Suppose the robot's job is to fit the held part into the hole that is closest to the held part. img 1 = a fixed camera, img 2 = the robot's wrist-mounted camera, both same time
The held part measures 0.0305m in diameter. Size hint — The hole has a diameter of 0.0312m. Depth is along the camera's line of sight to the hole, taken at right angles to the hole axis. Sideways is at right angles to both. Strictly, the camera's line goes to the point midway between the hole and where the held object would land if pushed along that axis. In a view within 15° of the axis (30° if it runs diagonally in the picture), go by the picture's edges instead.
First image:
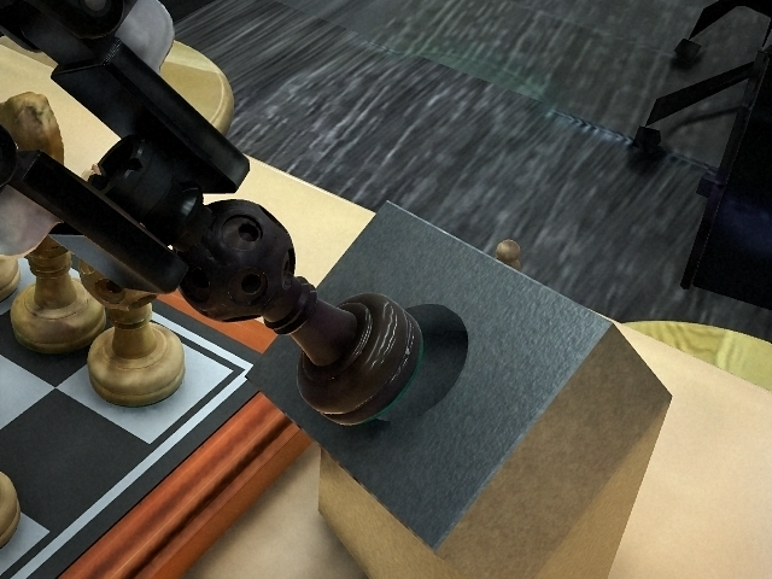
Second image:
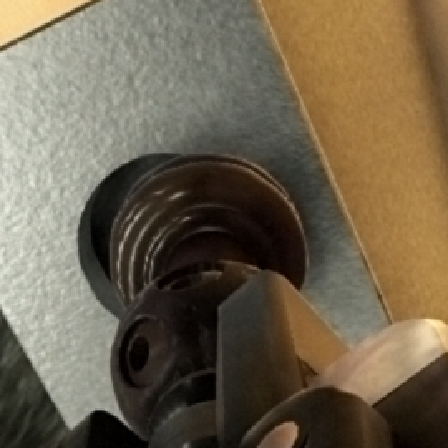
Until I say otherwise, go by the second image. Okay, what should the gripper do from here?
Swing the held part's back end 5° left and 7° toward the top of the picture, pivoting on its leading end. Move the held part 7 mm left and 2 mm toward the bottom of the picture. Then push it straight in.

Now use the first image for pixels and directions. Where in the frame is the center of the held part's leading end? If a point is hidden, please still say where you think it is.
(374, 369)

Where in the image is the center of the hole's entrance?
(410, 360)

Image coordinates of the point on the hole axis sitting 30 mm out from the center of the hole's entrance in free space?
(337, 296)

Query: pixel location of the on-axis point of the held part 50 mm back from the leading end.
(218, 248)

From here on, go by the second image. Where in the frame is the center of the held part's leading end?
(207, 244)

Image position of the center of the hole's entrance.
(170, 248)

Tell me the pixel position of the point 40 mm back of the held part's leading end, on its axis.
(215, 348)

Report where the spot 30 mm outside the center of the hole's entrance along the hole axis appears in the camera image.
(151, 295)

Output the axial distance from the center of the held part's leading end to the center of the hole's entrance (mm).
7 mm

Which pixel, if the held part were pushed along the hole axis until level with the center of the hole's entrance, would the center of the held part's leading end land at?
(209, 235)

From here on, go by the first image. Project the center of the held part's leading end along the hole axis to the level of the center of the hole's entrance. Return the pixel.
(390, 382)

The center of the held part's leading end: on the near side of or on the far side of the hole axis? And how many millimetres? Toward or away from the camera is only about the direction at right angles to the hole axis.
0 mm
